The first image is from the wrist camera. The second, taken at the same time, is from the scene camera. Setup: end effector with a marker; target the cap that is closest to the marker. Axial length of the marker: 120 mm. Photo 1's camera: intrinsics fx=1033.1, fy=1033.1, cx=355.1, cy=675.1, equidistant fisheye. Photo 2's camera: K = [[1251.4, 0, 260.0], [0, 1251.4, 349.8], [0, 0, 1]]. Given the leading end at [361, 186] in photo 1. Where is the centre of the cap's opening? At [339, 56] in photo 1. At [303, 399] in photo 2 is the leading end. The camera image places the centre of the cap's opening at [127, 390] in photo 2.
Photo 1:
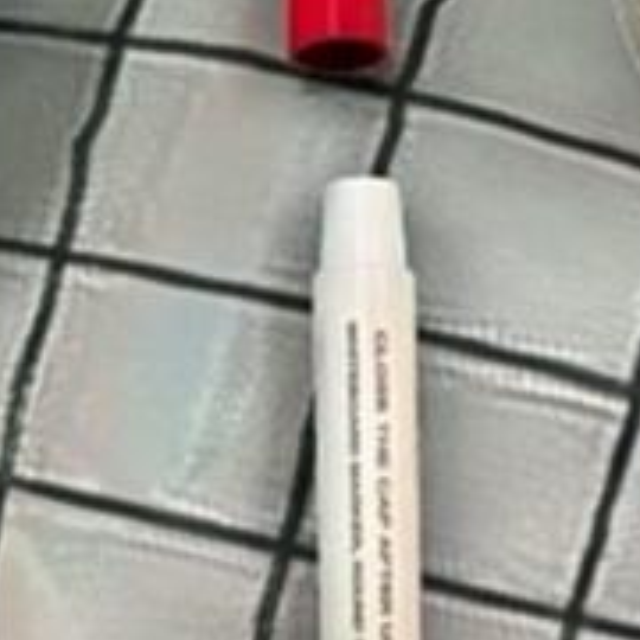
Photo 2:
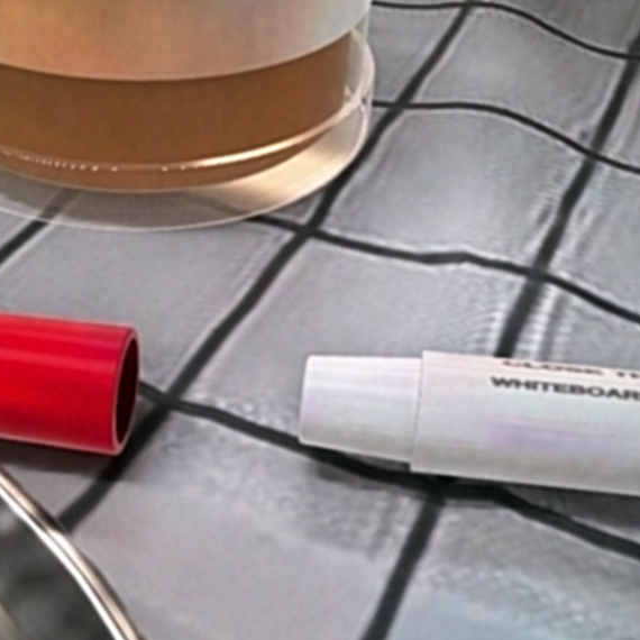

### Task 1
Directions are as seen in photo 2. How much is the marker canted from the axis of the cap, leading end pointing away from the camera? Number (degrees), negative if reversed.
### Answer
2
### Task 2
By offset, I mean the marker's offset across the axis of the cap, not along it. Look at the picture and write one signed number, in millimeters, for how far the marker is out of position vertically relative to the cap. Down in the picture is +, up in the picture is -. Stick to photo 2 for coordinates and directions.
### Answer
-1.8 mm
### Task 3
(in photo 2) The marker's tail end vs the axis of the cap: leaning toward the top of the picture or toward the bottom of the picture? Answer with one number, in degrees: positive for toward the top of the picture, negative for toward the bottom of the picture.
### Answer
1
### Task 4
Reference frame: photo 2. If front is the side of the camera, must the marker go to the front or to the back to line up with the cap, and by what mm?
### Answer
To the front, 2.1 mm.
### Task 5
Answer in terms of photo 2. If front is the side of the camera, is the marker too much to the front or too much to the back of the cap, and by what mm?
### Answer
Too much to the back, 2.1 mm.
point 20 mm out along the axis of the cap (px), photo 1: [343, 175]
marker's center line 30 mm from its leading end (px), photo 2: [547, 423]
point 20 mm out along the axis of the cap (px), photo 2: [286, 411]
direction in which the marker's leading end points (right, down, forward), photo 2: [-0.99, -0.10, 0.11]
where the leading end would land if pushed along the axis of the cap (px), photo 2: [131, 377]
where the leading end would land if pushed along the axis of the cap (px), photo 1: [356, 55]
